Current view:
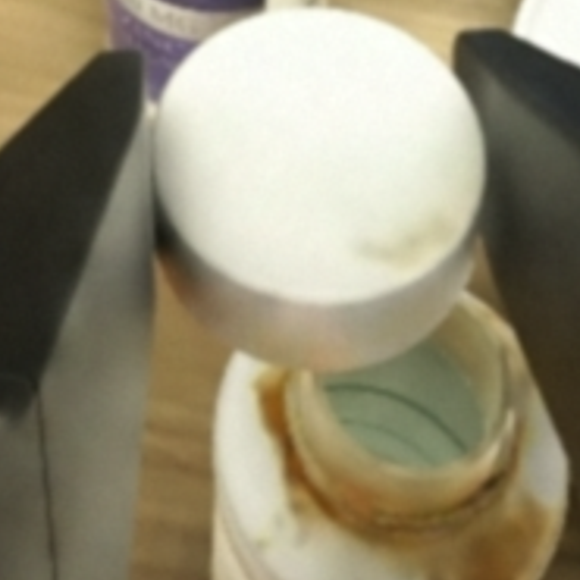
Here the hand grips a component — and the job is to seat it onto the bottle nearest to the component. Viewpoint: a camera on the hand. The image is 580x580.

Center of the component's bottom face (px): (311, 210)
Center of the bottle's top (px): (410, 369)
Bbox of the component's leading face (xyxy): [150, 75, 476, 374]
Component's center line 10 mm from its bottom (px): (315, 144)
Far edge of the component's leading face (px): (346, 79)
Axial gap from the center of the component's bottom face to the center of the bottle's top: 40.8 mm
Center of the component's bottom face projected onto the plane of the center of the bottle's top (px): (288, 387)
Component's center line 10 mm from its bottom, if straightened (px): (319, 151)

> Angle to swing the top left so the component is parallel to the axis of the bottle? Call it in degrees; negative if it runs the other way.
-3

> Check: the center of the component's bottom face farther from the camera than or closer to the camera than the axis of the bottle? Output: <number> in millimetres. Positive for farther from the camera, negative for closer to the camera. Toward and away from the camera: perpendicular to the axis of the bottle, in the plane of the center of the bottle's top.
-5.8

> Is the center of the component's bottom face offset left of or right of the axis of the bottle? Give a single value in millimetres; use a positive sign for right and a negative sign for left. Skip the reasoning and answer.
-12.1

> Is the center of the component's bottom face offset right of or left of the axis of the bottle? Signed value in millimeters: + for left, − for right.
+12.1
